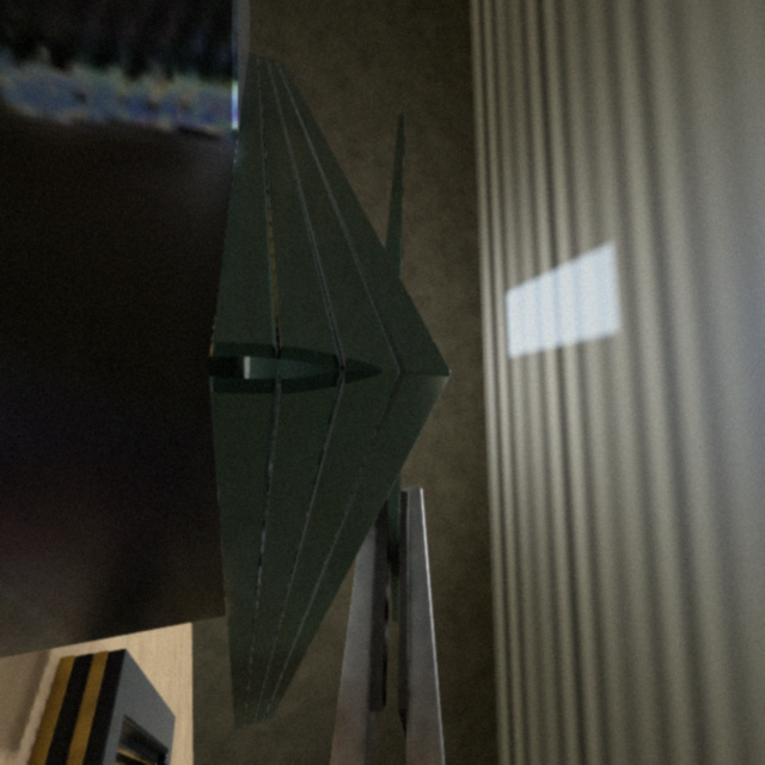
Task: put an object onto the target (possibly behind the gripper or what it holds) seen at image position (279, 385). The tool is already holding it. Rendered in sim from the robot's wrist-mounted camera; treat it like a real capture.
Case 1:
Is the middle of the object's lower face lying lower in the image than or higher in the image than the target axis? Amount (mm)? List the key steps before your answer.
Leading end at [395, 364], target at [279, 385]
Gap along the axis ≈ 51.4 mm
Pushed straight on, it lands at [275, 360]
Its miss has a component of 24.6 px toward the top of the picture
Scale that way ≈ 2.7 px/mm
Offset = 24.6 / 2.7 = 9.1 mm
Answer: Higher, 9.1 mm
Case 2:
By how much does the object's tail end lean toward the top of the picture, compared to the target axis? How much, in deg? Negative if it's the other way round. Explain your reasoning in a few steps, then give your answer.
Leading end at [395, 364]
10 mm back along its center line: [418, 365]
If it were straight, that would be at [415, 365]
The difference has a component of 0.4 px toward the top of the picture
At about 2.23 px/mm, that's 0.4 / 2.23 = 0.2 mm
Its tail end leans asin(0.2 / 10) = 1° that way, so its leading end points toward the bottom of the picture
Answer: 1
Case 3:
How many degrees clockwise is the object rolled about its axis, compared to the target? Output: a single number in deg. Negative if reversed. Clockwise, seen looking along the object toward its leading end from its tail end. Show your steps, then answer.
Across its leading end, its midline runs from [394, 159] to [396, 465]
Matched to the target, that would run from [394, 158] to [396, 465]
So it's rolled about 0°
Answer: 0
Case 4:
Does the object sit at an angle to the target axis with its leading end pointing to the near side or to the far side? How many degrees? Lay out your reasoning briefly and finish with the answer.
Leading end at [395, 364]
10 mm back along its center line: [418, 365]
If it were straight, that would be at [415, 365]
The difference has a component of 3.9 px to the near side
At about 0.97 px/mm, that's 3.9 / 0.97 = 4.0 mm
Its tail end leans asin(4.0 / 10) = 24° that way, so its leading end points to the far side
Answer: Far side, 24°
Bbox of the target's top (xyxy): [264, 61, 461, 719]
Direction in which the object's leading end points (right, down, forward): [-1.00, -0.01, 0.06]
